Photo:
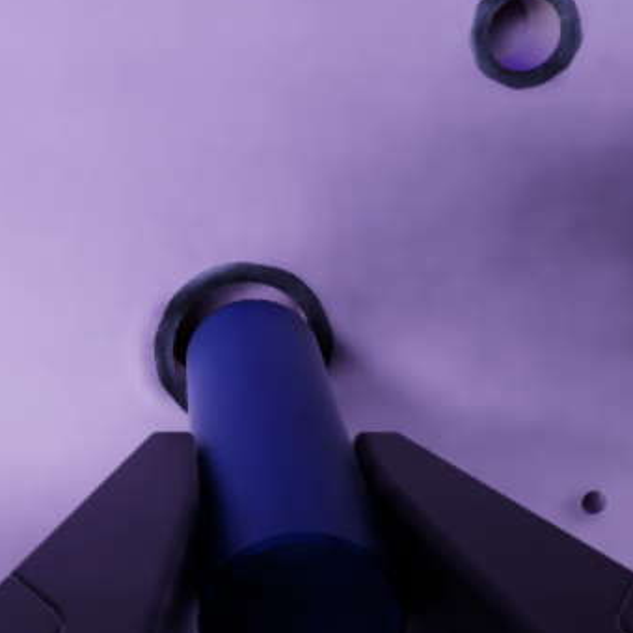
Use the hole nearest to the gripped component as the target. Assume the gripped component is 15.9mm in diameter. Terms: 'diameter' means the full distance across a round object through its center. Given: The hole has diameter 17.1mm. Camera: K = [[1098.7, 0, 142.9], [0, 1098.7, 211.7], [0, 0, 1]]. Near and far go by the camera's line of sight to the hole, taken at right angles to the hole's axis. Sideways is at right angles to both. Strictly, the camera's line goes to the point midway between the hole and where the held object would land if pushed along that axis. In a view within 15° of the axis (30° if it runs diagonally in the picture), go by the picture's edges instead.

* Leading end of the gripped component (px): (252, 359)
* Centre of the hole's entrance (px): (242, 349)
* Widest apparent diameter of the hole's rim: 140 px
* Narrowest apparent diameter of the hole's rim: 130 px
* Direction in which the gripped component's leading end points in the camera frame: [0.02, -0.28, 0.96]
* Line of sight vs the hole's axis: 24 degrees
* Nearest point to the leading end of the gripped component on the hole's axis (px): (246, 358)
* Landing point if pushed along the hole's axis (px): (248, 349)
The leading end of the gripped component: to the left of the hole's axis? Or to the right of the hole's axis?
Right
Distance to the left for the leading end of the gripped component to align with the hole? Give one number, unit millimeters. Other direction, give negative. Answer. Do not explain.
+1
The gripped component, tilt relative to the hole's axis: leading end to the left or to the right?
Right
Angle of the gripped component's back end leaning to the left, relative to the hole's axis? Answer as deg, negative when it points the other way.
+5
